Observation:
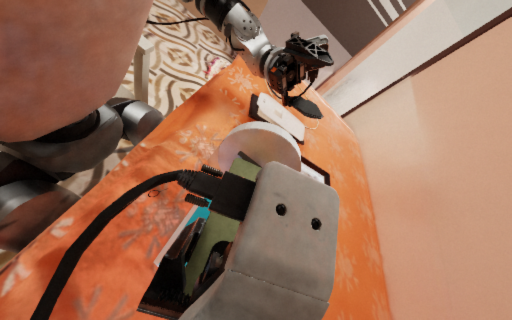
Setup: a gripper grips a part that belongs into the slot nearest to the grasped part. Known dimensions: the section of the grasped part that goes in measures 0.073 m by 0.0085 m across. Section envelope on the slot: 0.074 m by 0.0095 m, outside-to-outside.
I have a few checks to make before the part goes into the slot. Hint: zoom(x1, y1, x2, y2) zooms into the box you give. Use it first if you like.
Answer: zoom(210, 110, 310, 210)
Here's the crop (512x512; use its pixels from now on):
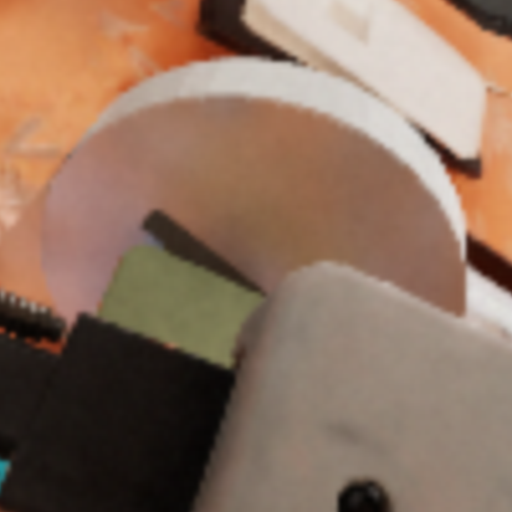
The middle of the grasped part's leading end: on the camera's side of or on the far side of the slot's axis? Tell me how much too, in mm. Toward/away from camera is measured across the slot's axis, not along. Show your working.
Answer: Leading end at (243, 294), slot at (244, 291)
Gap along the axis ≈ 5.7 mm
Pushed straight in, it lands at (246, 281)
Its miss has a component of 9.9 px towards the camera
Scale that way ≈ 2.56 px/mm
Offset = 9.9 / 2.56 = 3.9 mm
Answer: 3.9 mm to the camera's side
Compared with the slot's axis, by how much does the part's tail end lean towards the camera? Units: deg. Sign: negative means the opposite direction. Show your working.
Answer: If it were straight, the part would be seen about 41° from end-on
It's seen about 52° from end-on
Its tail end leans 52 - 41 = 11° away from the camera, so its leading end points towards the camera
Answer: -11
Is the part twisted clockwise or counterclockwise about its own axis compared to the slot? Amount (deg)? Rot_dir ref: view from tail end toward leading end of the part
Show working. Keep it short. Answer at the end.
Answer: Across its leading end, its midline runs from (138, 246) to (343, 340)
Matched to the slot, that would run from (151, 230) to (327, 352)
So it's rolled about 15° counterclockwise
Answer: 15° counterclockwise
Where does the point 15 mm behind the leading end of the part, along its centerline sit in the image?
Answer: (230, 335)
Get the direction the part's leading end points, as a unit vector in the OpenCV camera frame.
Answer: [0.24, -0.73, 0.65]
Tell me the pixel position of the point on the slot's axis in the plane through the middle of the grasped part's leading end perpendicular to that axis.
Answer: (240, 303)
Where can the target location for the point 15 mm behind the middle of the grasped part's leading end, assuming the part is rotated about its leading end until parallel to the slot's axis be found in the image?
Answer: (233, 328)
